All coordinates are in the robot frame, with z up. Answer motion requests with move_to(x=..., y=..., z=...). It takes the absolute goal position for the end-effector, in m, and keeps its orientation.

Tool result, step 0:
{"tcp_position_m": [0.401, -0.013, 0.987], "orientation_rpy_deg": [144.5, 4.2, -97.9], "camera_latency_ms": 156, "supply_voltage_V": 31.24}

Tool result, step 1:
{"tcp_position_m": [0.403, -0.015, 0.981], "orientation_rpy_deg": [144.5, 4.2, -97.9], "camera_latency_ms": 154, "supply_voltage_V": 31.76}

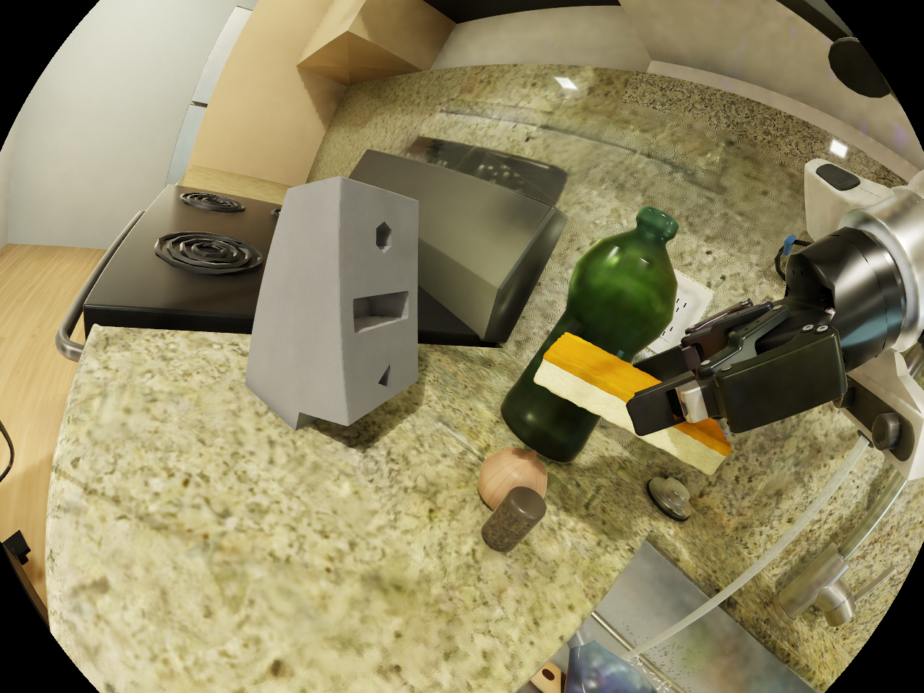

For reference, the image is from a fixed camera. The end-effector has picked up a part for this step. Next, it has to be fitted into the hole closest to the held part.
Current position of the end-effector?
[0.403, -0.015, 0.981]
